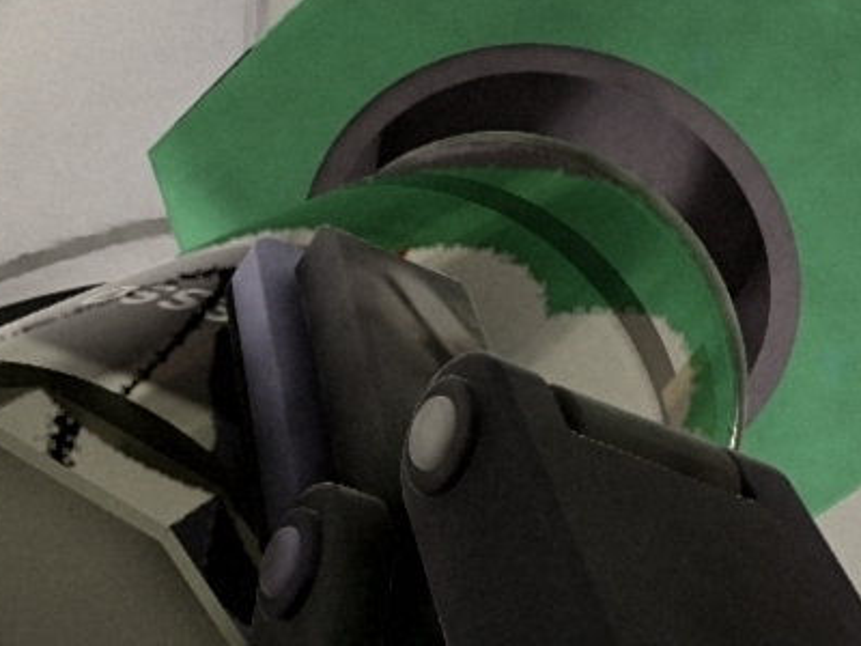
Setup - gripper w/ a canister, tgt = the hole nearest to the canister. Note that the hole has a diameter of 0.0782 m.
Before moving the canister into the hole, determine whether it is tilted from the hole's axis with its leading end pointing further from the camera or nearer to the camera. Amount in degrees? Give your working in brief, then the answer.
Leading end at (515, 363)
50 mm back along its center line: (382, 474)
If it were straight, that would be at (457, 557)
The difference has a component of 45.8 px nearer to the camera
At about 6.5 px/mm, that's 45.8 / 6.5 = 7.0 mm
Its rear end leans asin(7.0 / 50) = 8° that way, so its leading end points further from the camera
Final answer: Further, 8°
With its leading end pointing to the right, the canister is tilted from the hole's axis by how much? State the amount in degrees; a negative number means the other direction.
14
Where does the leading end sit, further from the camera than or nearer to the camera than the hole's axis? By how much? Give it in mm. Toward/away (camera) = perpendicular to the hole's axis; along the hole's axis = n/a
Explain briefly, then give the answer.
Leading end at (515, 363), hole at (542, 283)
Gap along the axis ≈ 27.3 mm
Pushed straight in, it lands at (538, 284)
Its miss has a component of 2.4 px further from the camera
Scale that way ≈ 5.11 px/mm
Offset = 2.4 / 5.11 = 0.5 mm
Final answer: Further, 0.5 mm
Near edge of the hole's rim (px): (601, 81)
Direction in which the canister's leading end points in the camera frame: [0.38, -0.09, 0.92]
